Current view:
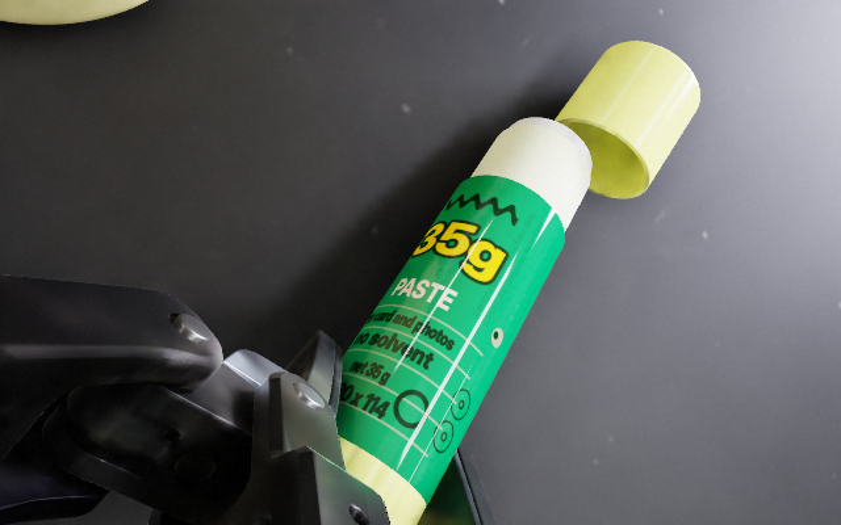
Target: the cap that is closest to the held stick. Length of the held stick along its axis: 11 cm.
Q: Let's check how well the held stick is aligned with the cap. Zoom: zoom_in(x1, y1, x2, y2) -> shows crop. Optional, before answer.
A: zoom_in(320, 0, 820, 500)
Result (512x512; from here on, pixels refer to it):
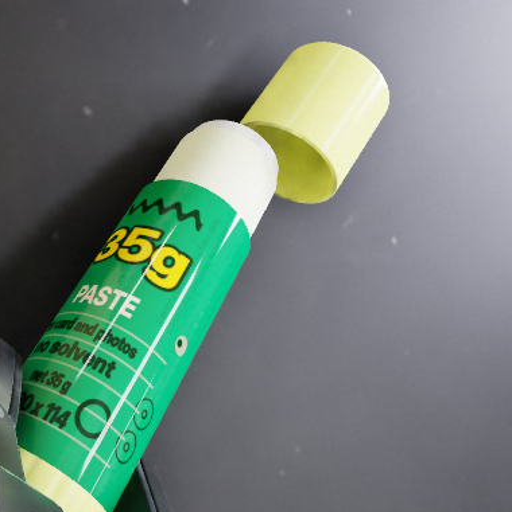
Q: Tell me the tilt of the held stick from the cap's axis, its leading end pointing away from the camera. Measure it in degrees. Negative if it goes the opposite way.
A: 12
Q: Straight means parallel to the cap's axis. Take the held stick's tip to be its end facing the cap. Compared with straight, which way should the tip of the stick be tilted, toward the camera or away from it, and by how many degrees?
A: Toward the camera, 12°
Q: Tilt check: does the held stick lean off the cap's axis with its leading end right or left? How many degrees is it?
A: Left, 4°
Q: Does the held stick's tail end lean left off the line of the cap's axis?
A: No
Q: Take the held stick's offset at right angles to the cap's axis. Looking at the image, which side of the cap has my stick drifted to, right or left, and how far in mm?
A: Left, 11.4 mm
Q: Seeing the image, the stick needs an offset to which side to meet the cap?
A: The right
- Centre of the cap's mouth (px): (281, 164)
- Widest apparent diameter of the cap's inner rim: 108 px
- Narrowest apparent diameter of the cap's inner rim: 59 px
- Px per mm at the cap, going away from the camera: 2.2
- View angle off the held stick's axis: 47°
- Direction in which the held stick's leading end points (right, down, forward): [0.48, -0.73, 0.48]
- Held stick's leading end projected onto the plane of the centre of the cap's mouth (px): (244, 141)
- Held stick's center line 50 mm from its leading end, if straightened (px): (123, 310)
